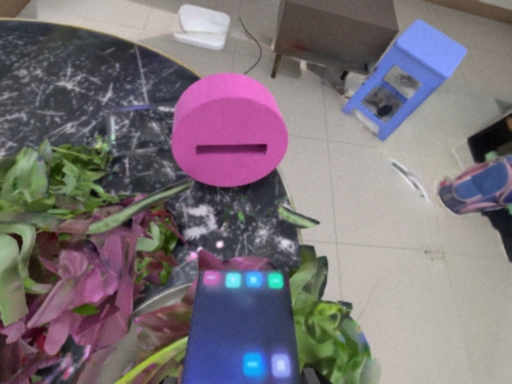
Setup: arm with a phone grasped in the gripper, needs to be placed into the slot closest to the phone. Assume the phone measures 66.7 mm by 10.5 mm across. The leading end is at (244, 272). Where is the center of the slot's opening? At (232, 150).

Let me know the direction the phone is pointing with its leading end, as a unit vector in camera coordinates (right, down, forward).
[-0.02, -0.72, 0.69]

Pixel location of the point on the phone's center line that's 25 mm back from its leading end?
(243, 307)

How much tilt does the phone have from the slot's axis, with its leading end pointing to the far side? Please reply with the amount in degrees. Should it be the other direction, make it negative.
7

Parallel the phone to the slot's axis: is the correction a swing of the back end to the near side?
no

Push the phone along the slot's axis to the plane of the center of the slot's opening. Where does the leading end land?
(229, 162)

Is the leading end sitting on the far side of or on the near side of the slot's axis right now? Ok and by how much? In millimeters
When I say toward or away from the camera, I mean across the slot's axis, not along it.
far side, 16.6 mm

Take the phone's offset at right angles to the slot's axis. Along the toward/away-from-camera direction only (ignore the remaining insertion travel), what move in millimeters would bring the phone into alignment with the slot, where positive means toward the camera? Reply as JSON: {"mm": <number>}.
{"mm": 16.6}

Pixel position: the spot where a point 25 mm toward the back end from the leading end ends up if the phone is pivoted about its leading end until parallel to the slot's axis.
(248, 308)

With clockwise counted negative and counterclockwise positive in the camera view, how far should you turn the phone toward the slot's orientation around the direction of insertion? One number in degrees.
-3°

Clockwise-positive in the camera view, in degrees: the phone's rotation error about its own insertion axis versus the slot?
-3°

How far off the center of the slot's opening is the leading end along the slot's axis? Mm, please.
117.9 mm

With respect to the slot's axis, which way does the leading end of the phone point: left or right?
right

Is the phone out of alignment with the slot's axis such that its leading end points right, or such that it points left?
right

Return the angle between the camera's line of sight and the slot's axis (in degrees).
42°
